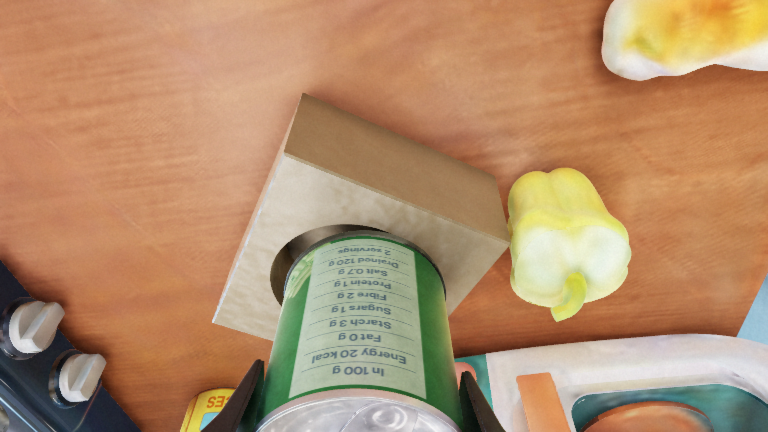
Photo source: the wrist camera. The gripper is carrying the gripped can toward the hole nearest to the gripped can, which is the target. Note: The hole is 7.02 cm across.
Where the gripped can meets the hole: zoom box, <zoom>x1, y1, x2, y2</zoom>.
<zoom>200, 92, 540, 432</zoom>
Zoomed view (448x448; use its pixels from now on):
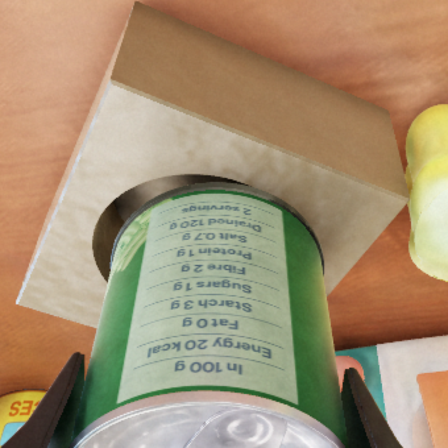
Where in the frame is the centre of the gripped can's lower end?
(217, 269)
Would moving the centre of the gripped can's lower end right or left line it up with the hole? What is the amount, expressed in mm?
6.5 mm left
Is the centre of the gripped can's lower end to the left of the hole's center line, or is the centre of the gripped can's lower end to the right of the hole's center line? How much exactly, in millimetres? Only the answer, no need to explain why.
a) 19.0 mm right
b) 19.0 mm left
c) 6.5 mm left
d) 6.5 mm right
d
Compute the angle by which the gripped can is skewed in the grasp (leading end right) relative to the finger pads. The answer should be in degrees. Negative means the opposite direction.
0
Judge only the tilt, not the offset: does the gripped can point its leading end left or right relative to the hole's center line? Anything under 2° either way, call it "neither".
neither
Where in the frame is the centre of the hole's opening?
(198, 255)
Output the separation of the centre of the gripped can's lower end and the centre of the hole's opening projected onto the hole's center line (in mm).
5.3
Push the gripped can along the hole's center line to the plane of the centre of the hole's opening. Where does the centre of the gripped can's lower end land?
(218, 257)
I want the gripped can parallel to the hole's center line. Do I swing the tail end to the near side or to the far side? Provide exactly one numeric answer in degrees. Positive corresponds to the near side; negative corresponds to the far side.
-6
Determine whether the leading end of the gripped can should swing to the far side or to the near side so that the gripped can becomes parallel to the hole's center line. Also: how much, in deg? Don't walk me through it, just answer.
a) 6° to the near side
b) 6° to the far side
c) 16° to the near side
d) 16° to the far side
a
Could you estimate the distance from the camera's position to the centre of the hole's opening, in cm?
23.3 cm
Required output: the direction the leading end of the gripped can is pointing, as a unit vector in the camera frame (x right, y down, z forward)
[0.00, -0.54, 0.84]
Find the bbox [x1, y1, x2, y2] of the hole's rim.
[92, 174, 305, 323]
